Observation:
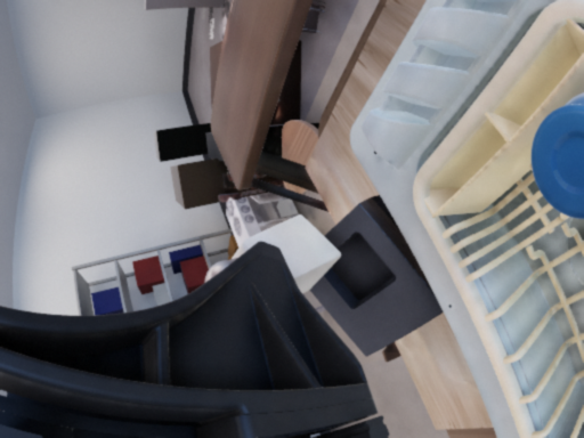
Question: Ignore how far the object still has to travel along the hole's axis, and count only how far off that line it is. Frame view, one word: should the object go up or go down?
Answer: down
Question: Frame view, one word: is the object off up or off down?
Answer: up
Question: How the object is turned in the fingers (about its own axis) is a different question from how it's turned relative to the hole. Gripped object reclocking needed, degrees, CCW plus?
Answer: -7.3°
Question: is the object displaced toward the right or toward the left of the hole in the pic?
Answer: toward the left
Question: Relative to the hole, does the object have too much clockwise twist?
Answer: No.
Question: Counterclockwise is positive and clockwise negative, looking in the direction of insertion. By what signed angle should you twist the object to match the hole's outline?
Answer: -6.9°
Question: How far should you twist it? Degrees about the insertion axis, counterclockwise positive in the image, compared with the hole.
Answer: -6.9
